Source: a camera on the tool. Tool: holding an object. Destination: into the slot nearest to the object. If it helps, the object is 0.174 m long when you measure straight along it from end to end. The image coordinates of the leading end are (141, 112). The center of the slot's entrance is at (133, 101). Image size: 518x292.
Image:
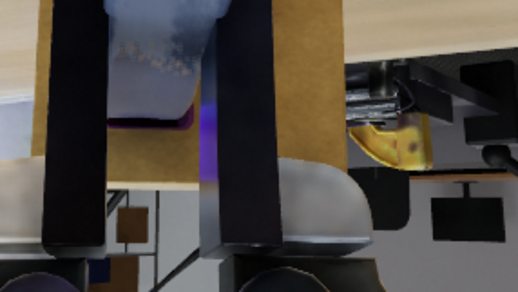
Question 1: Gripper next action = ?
Swing the object's tail end 5 degrees toward the bottom of the picture, pivoting on its leading end. Shift the object 2.5 mm toward the top of the picture. Then guide it straight in.
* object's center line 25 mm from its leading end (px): (146, 82)
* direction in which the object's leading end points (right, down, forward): [-0.10, 0.31, 0.95]
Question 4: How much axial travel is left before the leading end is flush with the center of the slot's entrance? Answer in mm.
Unclear from nearly end-on: probably 0 to 6 mm. A side view would help.
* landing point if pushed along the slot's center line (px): (140, 113)
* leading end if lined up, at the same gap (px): (133, 100)
